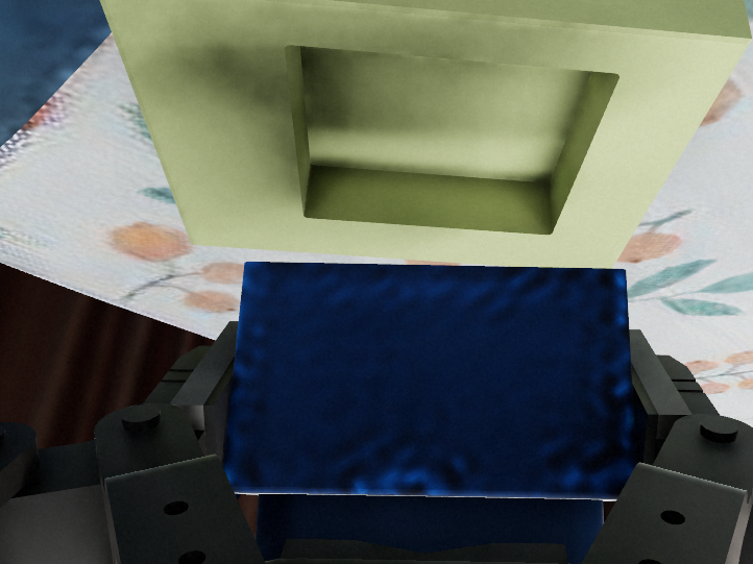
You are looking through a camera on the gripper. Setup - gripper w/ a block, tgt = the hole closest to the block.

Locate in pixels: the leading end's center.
(436, 310)

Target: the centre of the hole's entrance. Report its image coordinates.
(440, 155)

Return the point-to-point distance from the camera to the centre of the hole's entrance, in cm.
18.3 cm

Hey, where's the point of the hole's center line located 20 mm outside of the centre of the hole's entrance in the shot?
(437, 233)

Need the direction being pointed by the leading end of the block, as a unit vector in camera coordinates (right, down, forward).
[0.02, -0.95, 0.32]

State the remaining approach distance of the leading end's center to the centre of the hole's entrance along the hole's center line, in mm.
38.0 mm

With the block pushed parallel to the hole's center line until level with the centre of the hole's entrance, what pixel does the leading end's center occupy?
(441, 154)

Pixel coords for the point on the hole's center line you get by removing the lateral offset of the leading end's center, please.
(434, 311)

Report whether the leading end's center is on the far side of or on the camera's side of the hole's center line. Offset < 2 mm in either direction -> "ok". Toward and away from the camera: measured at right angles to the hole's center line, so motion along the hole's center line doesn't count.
ok

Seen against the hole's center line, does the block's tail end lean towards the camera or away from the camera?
away

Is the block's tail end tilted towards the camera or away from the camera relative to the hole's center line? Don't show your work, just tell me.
away

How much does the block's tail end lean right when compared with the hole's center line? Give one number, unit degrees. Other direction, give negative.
1

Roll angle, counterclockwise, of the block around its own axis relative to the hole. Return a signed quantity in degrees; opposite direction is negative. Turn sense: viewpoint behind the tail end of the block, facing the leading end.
5

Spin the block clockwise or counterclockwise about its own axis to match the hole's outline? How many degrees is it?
5° clockwise

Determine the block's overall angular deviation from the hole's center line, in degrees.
10
